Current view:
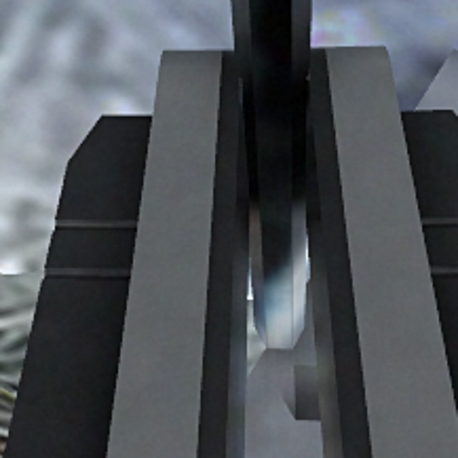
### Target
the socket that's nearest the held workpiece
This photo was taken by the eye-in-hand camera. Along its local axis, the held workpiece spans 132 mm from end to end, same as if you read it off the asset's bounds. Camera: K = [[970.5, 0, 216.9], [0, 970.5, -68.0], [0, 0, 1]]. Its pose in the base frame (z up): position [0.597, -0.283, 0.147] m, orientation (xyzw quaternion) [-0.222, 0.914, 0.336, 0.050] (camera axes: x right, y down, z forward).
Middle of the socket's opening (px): (311, 392)
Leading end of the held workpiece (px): (279, 326)
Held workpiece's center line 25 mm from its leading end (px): (276, 230)
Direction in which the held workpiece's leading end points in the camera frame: [0.06, 0.69, 0.73]
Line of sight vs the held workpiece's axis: 21.2 degrees
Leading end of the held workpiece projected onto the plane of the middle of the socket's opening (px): (279, 333)
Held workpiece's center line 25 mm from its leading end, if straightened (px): (273, 193)
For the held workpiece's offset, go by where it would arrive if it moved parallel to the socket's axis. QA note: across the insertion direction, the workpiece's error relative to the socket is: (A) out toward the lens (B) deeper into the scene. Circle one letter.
B
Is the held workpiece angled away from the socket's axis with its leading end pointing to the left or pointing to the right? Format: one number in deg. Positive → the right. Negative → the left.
-0.6
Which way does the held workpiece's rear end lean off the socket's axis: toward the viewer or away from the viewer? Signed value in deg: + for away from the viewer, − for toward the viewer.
-9.9
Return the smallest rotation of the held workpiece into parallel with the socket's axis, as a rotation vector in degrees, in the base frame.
[9, 4, 3]
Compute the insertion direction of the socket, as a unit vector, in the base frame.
[-0.44, 0.90, 0.00]
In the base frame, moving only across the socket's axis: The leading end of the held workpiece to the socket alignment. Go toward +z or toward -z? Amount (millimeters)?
6.4 mm +z
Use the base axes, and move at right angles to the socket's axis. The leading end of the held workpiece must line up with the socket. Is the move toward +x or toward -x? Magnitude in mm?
4.4 mm -x
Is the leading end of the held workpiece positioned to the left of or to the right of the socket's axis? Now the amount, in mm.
3.5 mm left
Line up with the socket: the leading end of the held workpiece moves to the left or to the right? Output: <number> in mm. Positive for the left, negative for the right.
-3.5
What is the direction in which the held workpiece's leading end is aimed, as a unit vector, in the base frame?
[-0.39, 0.90, -0.17]
